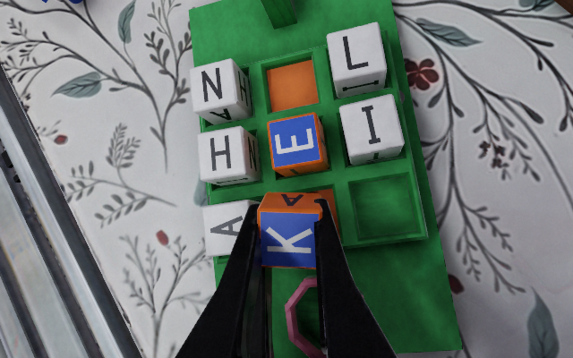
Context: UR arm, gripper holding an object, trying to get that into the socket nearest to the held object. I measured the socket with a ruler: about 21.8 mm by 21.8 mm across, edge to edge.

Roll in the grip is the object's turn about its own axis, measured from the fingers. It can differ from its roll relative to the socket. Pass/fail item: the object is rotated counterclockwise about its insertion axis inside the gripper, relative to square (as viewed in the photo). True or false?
False
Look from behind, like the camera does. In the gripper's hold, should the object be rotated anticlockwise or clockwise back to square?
It should be rotated anticlockwise by 6 degrees.
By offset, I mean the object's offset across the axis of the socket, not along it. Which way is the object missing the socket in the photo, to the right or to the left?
It's missing it to the left.
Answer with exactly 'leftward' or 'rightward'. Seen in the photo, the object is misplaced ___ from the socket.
leftward
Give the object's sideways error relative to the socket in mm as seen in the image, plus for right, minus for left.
-3.6 mm
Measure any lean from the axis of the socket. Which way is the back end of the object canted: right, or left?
It's canted right.
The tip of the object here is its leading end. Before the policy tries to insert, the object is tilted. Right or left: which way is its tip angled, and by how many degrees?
Left, 8 degrees
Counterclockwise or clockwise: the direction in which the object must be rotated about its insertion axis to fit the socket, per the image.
counterclockwise
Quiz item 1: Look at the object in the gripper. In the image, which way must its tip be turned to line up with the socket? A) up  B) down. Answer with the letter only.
B
